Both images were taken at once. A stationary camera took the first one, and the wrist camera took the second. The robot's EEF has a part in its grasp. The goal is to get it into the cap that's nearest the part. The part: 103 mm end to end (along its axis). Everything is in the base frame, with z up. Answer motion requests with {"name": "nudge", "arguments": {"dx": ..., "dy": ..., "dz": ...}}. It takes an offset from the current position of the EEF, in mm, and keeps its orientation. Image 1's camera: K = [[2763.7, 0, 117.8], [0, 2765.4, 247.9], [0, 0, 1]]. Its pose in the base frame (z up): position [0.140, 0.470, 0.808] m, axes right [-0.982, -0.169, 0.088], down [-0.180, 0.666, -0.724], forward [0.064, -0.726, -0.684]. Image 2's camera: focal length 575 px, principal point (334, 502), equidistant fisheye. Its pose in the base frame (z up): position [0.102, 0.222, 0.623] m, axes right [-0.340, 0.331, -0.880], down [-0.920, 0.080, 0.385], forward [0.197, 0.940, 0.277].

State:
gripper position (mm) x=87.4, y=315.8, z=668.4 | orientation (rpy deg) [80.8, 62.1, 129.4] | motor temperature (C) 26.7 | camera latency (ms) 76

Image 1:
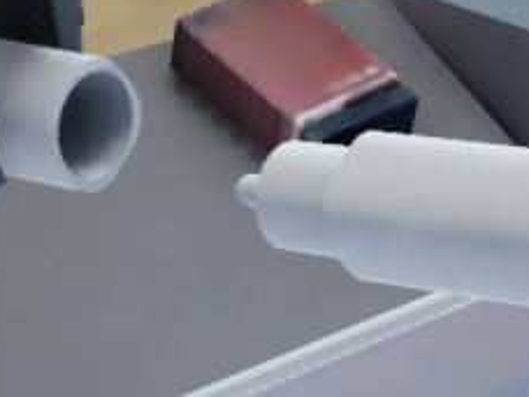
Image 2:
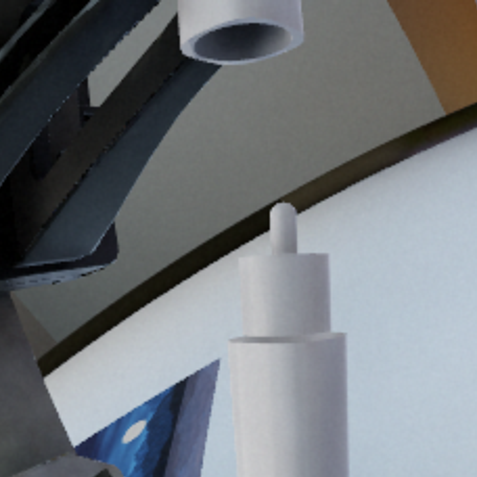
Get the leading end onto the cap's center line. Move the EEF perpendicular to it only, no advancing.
{"name": "nudge", "arguments": {"dx": -0.4, "dy": -2.4, "dz": 2.1}}
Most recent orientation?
[80.8, 62.1, 129.4]
